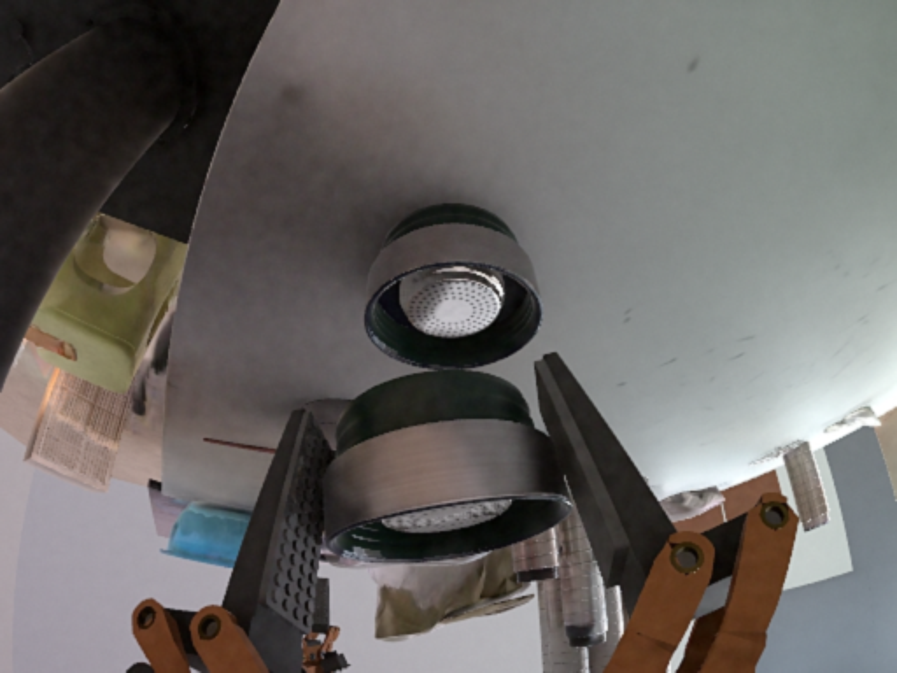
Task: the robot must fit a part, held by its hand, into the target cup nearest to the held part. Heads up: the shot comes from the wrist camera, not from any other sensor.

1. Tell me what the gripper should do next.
Tilt the part's rear end 7 degrees left and 6 degrees farther from the camera, pivoting on its leading end. Shift the part 8.8 mm right and 5.4 mm farther from the camera. Then slide it straight in.

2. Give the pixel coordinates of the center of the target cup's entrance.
(454, 325)

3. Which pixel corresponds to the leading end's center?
(432, 424)

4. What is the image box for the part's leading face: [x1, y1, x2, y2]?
[337, 368, 524, 463]

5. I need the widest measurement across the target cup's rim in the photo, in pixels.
170 px

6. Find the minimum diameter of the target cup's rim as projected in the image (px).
102 px

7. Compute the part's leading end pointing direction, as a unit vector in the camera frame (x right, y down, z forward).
[-0.16, -0.75, 0.64]

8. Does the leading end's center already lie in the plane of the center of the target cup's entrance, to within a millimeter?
no

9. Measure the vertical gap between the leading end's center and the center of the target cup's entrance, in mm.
41.9 mm

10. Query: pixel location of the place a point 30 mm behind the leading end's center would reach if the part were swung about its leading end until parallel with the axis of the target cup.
(435, 519)

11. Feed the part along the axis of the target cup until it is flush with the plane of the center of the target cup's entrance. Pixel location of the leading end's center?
(430, 318)

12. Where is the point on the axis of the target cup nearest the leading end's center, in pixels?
(460, 429)
